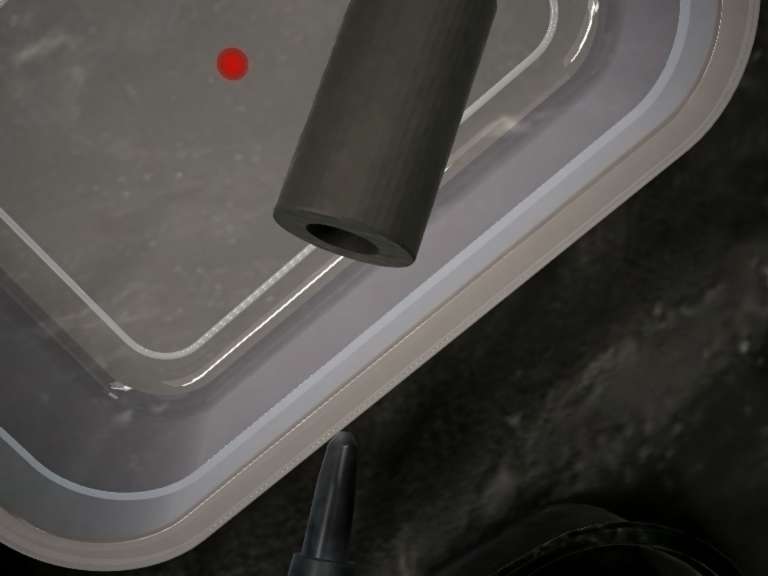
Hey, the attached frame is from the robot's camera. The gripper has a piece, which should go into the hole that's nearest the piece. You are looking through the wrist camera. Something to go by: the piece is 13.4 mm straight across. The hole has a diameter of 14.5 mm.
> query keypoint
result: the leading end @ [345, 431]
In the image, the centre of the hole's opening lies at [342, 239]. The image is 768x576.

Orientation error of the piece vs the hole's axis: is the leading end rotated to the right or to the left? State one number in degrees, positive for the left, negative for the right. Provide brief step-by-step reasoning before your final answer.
Leading end at [345, 431]
10 mm back along its center line: [336, 486]
If it were straight, that would be at [328, 484]
The difference has a component of 8.5 px to the right
At about 5.47 px/mm, that's 8.5 / 5.47 = 1.6 mm
Its rear end leans asin(1.6 / 10) = 9° that way, so its leading end points to the left
Answer: 9

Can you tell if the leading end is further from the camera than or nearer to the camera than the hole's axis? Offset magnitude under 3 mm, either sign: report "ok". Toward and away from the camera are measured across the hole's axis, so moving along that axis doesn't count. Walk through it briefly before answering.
Leading end at [345, 431], hole at [342, 239]
Gap along the axis ≈ 32.8 mm
Pushed straight in, it lands at [399, 267]
Its miss has a component of 8.0 px further from the camera
Scale that way ≈ 1.22 px/mm
Offset = 8.0 / 1.22 = 6.6 mm
Answer: further

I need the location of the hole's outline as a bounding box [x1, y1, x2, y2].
[305, 223, 379, 254]

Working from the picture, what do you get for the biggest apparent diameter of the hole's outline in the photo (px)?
79 px

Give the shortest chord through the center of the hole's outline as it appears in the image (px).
18 px

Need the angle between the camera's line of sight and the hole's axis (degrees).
77°

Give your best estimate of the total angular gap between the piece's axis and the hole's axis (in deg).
9°

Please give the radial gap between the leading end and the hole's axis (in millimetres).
13.5 mm
